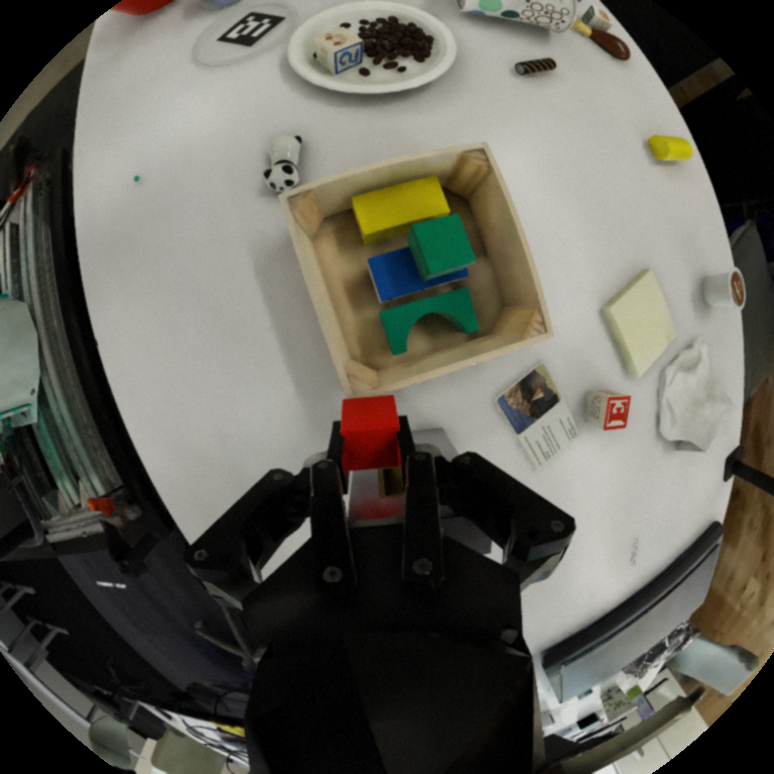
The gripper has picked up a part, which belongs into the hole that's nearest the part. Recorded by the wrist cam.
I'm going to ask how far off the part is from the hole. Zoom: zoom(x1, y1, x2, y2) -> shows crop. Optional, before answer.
zoom(270, 310, 490, 530)
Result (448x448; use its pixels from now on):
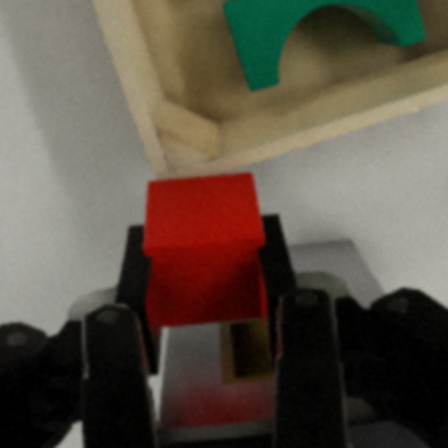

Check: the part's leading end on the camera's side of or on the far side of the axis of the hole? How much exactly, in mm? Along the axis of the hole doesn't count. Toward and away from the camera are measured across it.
far side, 11.7 mm

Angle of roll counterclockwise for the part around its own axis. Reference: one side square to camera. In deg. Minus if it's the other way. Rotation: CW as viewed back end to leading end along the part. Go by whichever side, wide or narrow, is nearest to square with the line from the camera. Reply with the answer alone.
-1.5

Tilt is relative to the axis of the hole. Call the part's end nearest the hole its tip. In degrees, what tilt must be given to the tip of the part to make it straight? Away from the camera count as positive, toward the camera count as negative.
-18.8°

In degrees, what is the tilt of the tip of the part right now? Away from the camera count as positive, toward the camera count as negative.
+18.8°

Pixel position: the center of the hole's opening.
(285, 343)

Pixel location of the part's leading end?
(210, 287)

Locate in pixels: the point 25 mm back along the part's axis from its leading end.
(202, 216)

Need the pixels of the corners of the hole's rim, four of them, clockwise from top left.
(228, 323), (330, 312), (351, 364), (232, 378)

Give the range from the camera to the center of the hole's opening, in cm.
18.3 cm

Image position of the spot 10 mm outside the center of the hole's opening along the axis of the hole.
(283, 310)

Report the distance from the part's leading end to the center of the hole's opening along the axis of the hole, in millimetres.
13.9 mm

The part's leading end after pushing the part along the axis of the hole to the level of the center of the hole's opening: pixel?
(215, 330)

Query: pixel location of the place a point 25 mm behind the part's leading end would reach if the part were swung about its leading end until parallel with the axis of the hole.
(200, 203)

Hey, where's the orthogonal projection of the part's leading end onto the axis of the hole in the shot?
(282, 297)

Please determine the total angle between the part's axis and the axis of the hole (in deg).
18.8 deg
